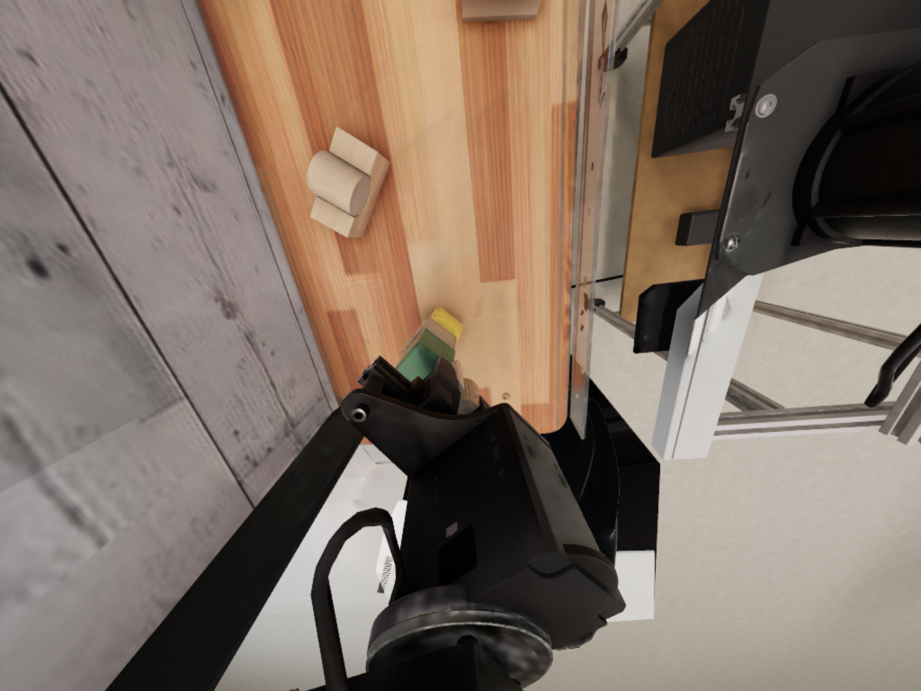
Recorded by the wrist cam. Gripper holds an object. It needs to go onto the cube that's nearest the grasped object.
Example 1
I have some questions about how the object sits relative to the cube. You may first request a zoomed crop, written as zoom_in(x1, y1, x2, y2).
zoom_in(370, 280, 580, 490)
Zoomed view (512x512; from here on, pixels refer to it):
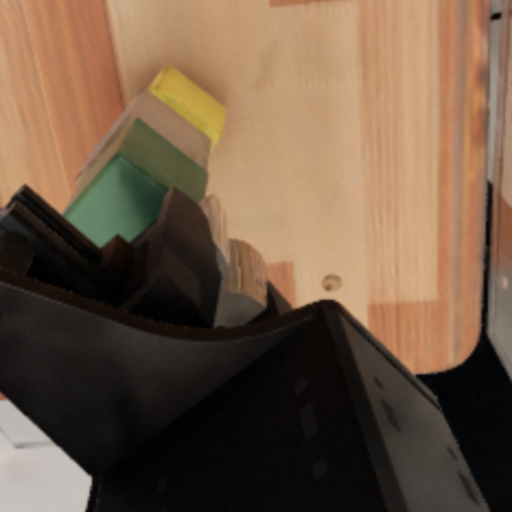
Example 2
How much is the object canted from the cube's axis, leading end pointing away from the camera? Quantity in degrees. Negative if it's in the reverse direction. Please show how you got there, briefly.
If it were straight, the object would be seen about 31° from end-on
It's seen about 30° from end-on
Its back end leans 31 - 30 = 1° nearer to the camera, so its leading end points further from the camera
Answer: 1
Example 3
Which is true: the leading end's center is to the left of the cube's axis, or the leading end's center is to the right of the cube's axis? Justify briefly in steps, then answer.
Leading end at (201, 249), cube at (128, 221)
Gap along the axis ≈ 6.6 mm
Pushed straight on, it lands at (202, 236)
Its miss has a component of 75.4 px to the right
Scale that way ≈ 3.77 px/mm
Offset = 75.4 / 3.77 = 20.0 mm
Answer: right
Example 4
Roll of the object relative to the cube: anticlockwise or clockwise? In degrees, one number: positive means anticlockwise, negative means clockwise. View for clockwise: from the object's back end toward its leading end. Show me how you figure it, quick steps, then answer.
Across its leading end, its midline runs from (162, 272) to (240, 226)
Matched to the cube, that would run from (171, 280) to (231, 217)
So it's rolled about 16° clockwise
Answer: -16
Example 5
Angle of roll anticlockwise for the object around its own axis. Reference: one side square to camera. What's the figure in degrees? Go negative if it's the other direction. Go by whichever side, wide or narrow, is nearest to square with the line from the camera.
36
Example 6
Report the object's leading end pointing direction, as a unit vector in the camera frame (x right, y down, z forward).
[-0.02, -0.38, 0.92]
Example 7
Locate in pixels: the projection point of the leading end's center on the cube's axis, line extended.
(124, 234)
